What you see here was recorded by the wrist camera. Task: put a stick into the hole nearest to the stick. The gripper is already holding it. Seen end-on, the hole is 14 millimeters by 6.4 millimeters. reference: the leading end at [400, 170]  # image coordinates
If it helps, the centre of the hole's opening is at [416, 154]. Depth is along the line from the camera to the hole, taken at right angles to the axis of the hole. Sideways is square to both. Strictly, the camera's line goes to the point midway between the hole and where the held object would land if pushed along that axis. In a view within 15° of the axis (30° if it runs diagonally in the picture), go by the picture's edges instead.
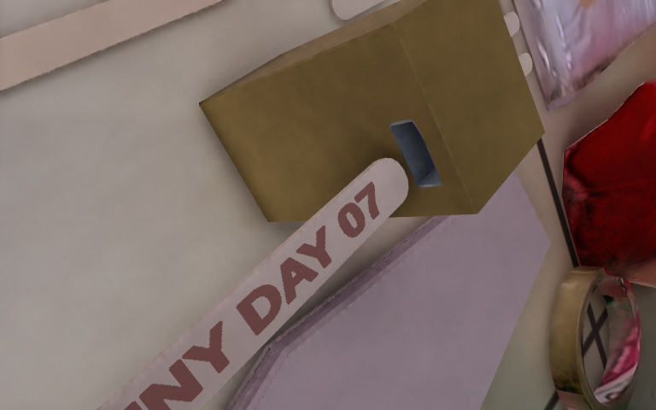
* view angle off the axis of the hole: 46°
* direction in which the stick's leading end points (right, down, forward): [0.62, -0.55, 0.56]
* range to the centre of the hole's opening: 10.9 cm
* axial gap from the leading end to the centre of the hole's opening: 2.6 mm
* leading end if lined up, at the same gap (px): [409, 161]
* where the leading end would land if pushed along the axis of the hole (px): [407, 163]
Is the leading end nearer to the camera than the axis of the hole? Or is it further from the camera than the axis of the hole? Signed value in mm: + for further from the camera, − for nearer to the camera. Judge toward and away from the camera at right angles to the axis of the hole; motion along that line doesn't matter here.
+3.6
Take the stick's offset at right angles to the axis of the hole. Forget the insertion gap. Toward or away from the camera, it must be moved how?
Toward the camera
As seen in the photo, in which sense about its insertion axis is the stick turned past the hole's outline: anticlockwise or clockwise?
anticlockwise
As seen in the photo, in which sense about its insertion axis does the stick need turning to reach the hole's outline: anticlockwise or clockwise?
clockwise
